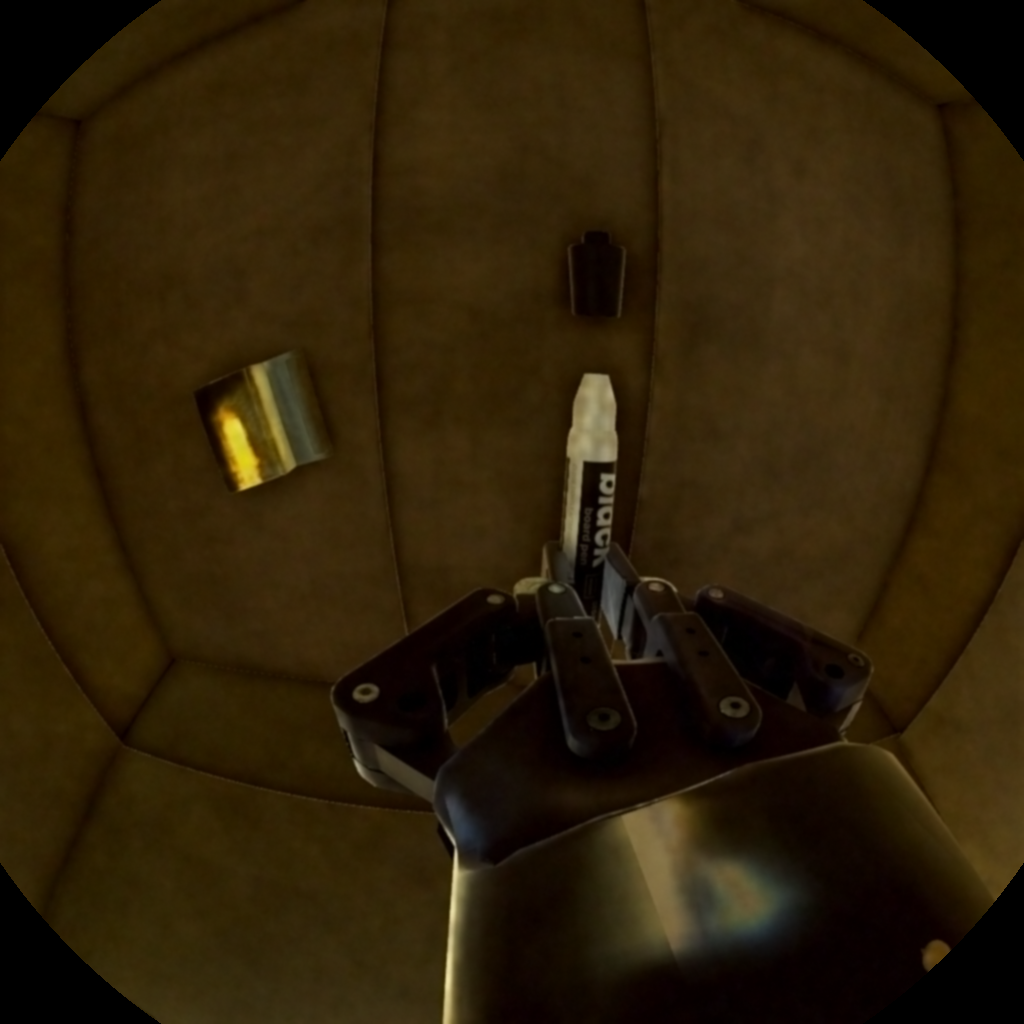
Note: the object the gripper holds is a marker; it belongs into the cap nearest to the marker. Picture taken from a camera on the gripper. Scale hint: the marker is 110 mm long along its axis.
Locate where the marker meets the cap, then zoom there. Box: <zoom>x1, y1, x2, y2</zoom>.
<zoom>500, 250, 740, 490</zoom>
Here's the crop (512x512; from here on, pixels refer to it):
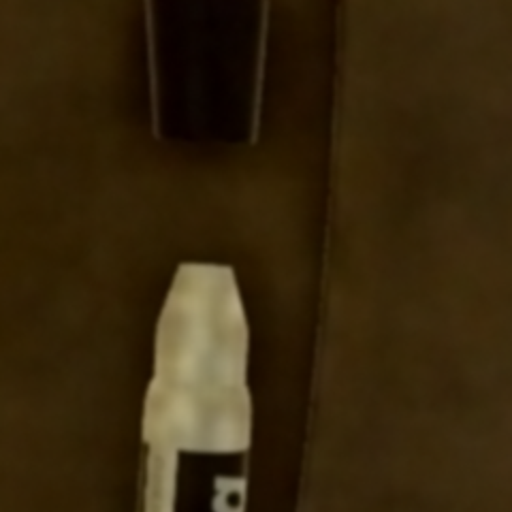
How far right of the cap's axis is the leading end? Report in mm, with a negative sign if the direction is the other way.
0.7
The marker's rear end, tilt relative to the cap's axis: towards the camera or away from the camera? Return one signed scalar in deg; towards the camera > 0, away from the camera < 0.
9.6
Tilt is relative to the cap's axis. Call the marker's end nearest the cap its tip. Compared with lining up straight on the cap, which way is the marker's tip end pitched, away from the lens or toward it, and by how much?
Away from the lens, 9.6°
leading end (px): (205, 265)
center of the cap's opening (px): (205, 138)
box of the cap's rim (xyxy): [156, 136, 253, 141]
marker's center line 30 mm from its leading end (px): (194, 451)
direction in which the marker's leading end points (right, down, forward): [0.03, -0.96, -0.29]
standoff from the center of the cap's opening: 20.2 mm
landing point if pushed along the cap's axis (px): (209, 139)
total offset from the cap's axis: 2.1 mm
